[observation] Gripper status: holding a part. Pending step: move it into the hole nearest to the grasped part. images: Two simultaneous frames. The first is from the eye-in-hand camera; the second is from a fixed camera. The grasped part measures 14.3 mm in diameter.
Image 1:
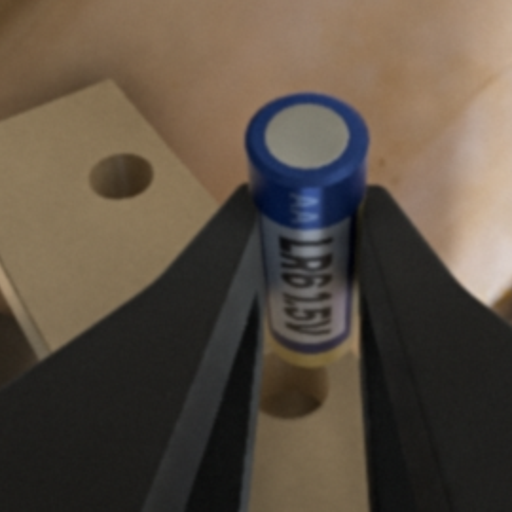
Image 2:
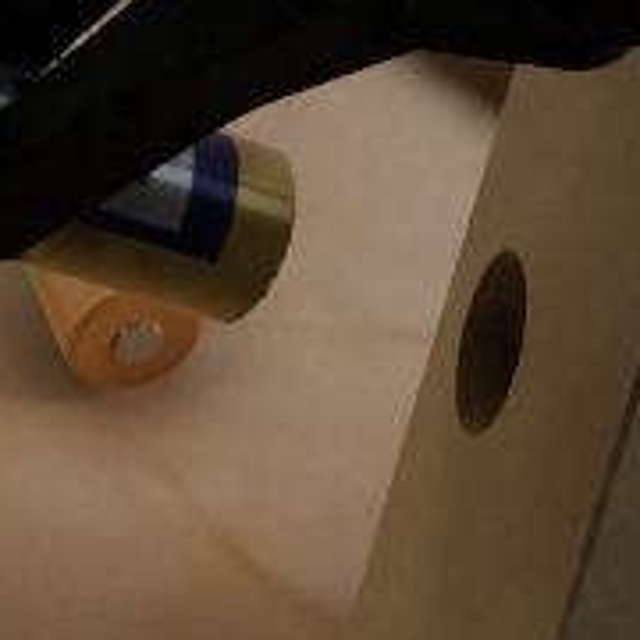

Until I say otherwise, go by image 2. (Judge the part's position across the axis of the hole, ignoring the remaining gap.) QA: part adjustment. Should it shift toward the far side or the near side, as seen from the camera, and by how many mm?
Near side, 1 mm
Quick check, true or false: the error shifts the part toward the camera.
False
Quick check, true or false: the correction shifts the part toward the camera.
True
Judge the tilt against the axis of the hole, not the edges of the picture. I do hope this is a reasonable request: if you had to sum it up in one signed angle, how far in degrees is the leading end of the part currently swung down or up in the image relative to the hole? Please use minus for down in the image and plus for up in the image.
-5.0°
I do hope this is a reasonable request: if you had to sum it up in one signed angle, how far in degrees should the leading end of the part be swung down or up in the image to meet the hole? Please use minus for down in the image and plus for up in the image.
+5.0°
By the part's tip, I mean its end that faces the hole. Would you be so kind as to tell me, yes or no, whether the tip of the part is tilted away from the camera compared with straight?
Yes
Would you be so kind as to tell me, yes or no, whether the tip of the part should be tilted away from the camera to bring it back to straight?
No
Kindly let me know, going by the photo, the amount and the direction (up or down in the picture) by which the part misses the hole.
Up, 4 mm
